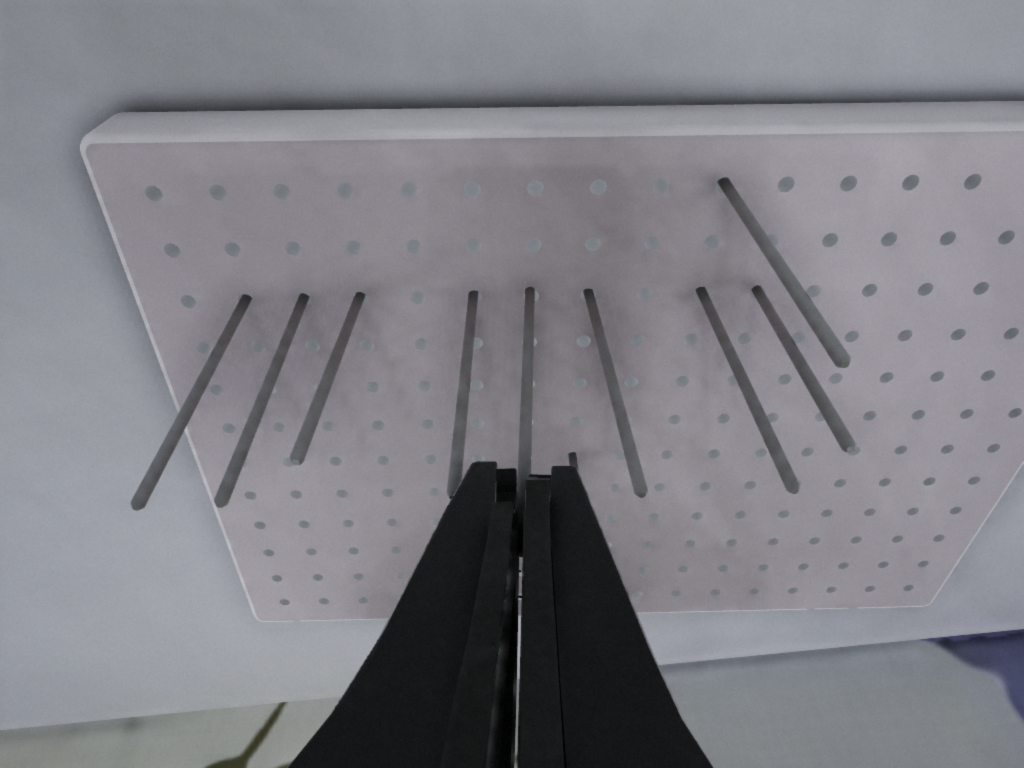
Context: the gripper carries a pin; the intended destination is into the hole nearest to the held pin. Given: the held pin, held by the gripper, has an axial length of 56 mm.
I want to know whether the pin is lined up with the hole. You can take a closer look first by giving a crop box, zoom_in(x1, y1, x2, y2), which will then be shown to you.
zoom_in(420, 230, 590, 400)
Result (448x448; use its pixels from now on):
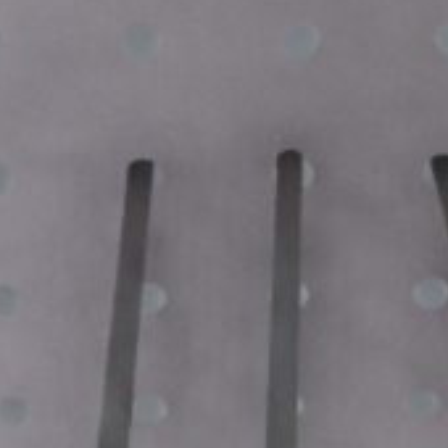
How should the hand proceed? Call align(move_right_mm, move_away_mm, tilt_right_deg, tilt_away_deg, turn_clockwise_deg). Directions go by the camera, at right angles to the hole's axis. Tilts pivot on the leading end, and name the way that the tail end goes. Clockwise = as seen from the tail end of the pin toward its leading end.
align(0.1, 1.6, 3, -1, 0)
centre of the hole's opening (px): x=293, y=173
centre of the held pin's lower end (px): x=289, y=155
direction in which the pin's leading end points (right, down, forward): [0.04, -0.63, 0.77]
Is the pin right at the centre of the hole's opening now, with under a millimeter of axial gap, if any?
yes
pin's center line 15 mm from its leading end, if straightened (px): x=300, y=284
